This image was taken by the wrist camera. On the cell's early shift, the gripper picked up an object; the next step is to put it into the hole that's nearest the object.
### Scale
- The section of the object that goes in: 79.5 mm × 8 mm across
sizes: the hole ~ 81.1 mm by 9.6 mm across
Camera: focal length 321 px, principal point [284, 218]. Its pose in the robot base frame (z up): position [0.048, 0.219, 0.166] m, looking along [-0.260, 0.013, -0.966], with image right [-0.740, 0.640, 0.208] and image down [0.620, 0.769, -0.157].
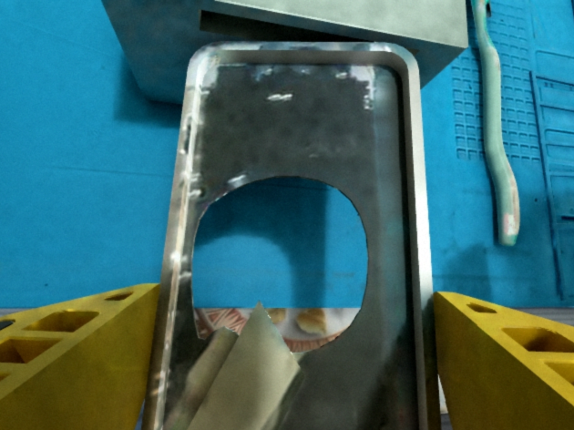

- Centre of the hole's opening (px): [312, 40]
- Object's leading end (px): [302, 50]
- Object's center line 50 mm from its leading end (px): [297, 179]
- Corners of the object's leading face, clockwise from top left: [206, 41], [400, 42], [393, 58], [212, 57]
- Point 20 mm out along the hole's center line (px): [311, 90]
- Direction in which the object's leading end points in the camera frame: [0.04, -0.97, 0.23]
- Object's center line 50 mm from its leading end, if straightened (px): [298, 182]
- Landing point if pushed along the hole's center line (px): [302, 40]
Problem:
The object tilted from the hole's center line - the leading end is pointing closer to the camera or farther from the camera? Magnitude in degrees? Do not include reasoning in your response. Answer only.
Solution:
Farther, 4°
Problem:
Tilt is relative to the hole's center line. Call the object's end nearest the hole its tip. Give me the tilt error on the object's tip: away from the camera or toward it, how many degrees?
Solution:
Away from the camera, 4°
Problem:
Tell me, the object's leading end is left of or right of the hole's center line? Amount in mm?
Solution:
Left, 3.7 mm
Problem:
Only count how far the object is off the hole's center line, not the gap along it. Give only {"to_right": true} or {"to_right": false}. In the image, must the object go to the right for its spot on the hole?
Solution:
{"to_right": true}
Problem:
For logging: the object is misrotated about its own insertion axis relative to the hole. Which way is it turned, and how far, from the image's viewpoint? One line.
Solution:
counterclockwise 14 degrees
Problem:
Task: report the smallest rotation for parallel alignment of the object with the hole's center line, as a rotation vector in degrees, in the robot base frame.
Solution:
[-3, 2, 1]
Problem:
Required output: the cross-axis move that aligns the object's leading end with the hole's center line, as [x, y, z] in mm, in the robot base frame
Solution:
[-2.7, 2.5, 0.8]
